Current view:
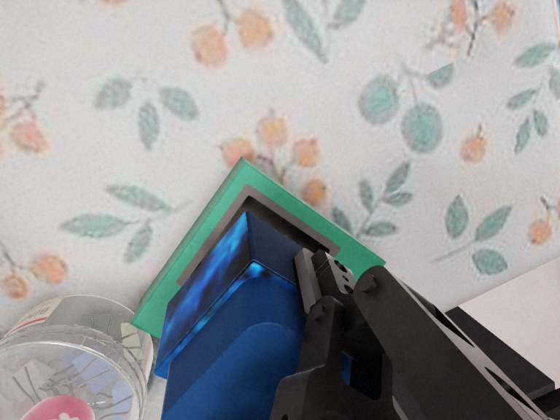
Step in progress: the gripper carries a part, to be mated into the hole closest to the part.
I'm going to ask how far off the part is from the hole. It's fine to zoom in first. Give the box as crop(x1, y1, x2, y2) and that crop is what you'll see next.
crop(110, 90, 440, 420)
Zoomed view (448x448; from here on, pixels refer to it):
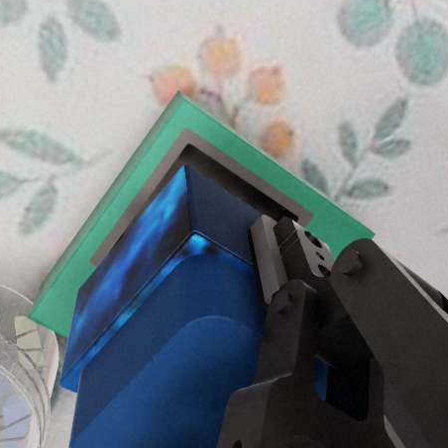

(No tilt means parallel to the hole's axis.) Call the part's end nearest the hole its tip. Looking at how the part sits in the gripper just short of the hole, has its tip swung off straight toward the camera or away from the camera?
Its tip has swung 11.0° toward the camera.

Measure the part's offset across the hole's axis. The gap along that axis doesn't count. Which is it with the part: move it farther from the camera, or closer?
Move it farther from the camera, 8.2 mm.

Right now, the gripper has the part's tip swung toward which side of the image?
Right

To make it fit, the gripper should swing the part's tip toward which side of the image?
Left

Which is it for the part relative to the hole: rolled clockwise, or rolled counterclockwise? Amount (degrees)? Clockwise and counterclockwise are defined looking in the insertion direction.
Clockwise, 1.3 deg

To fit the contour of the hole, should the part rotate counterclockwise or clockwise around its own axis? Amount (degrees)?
Counterclockwise, 1.3 deg
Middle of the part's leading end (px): [201, 271]
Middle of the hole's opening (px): [204, 237]
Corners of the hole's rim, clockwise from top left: [188, 142], [300, 217], [219, 322], [104, 258]
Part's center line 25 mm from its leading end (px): [208, 323]
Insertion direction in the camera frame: [-0.18, -0.25, 0.95]
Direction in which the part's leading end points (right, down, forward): [-0.14, -0.45, 0.88]
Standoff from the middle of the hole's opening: 44.8 mm
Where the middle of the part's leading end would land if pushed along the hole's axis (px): [189, 224]
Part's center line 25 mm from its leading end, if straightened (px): [210, 309]
